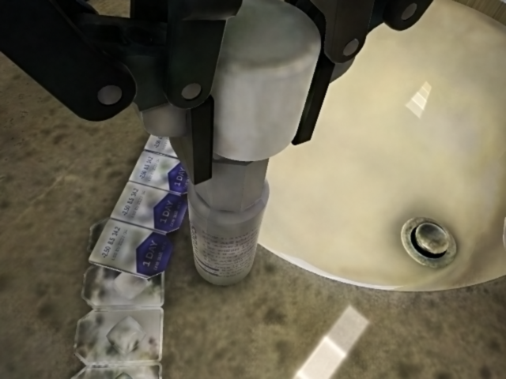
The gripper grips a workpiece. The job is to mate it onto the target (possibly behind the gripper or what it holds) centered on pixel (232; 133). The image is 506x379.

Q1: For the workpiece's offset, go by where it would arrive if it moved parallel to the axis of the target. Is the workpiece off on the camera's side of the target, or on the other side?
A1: the camera's side
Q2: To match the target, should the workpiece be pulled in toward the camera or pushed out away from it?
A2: Pushed out
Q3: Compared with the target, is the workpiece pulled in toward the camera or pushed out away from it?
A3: Pulled in
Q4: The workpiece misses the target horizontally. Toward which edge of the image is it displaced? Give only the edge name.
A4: right
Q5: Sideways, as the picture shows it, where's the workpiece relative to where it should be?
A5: Too far right
